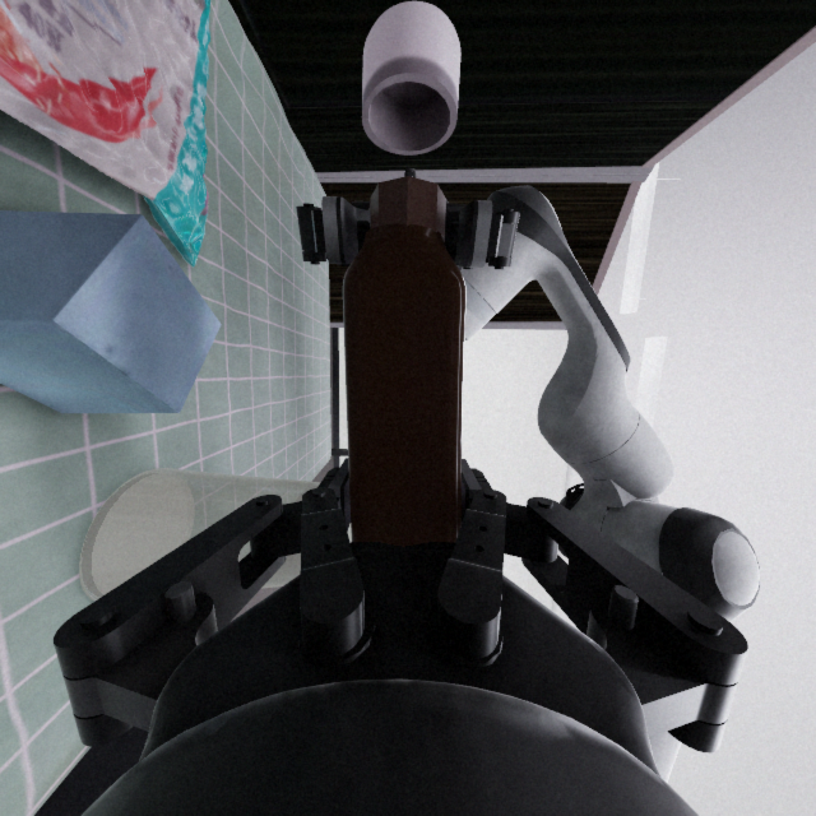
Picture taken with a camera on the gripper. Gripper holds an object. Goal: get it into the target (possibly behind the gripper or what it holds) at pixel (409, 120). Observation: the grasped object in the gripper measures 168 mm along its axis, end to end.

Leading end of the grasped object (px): (408, 198)
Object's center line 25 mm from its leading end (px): (407, 264)
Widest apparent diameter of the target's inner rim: 82 px
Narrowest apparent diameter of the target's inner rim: 68 px
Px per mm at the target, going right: 2.6
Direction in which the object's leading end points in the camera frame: [0.01, -0.98, -0.19]
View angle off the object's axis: 65°
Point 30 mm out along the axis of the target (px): (407, 204)
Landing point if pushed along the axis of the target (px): (409, 120)
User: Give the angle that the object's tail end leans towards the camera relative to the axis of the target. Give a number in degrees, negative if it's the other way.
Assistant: -3
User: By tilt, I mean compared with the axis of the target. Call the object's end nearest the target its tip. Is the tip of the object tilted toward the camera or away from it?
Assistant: toward
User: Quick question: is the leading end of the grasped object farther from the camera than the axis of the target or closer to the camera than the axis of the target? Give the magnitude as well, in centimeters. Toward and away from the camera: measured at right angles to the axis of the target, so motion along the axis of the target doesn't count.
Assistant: 0.02 cm closer
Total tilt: 3°
